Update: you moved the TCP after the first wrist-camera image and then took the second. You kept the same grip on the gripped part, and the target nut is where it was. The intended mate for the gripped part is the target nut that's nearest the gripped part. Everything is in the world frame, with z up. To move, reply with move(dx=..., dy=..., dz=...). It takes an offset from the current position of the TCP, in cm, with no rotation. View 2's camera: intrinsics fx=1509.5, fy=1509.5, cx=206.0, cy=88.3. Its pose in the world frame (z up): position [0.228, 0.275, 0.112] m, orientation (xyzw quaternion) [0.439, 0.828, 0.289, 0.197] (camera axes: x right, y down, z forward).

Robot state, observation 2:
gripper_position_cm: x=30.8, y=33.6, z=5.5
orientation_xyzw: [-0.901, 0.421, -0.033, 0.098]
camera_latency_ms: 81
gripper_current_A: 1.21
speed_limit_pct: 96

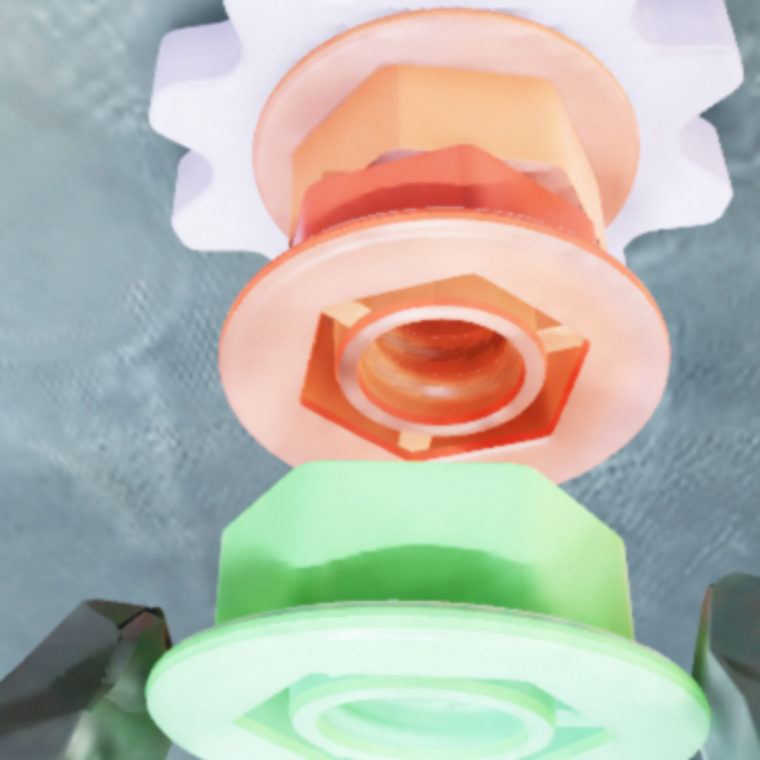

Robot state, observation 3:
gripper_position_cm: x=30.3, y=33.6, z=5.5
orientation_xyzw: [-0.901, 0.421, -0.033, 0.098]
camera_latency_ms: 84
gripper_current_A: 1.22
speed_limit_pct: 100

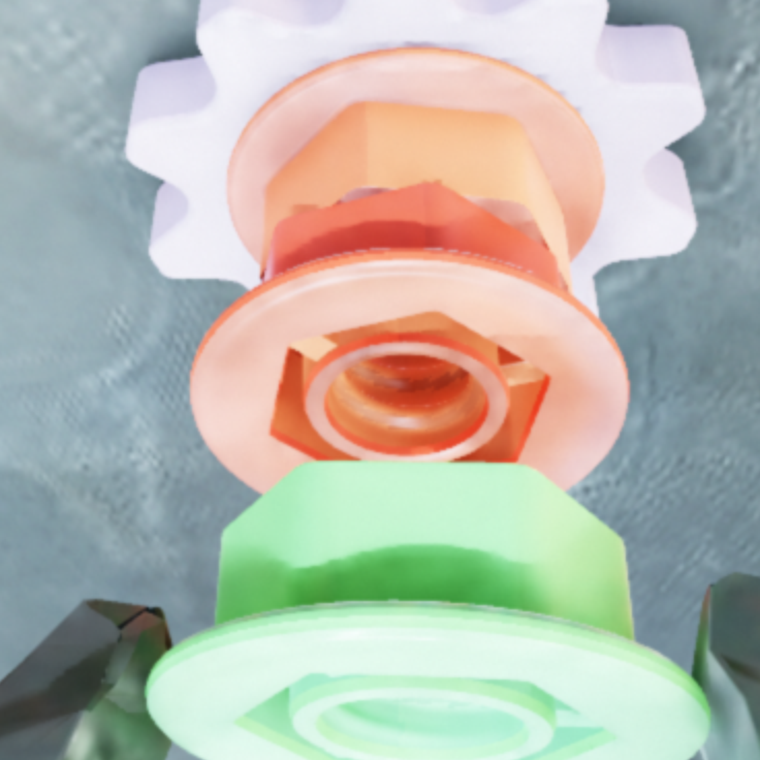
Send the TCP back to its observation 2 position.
move(dx=0.5, dy=0.0, dz=0.0)
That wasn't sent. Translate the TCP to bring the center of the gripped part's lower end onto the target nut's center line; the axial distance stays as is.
move(dx=0.8, dy=0.5, dz=0.0)
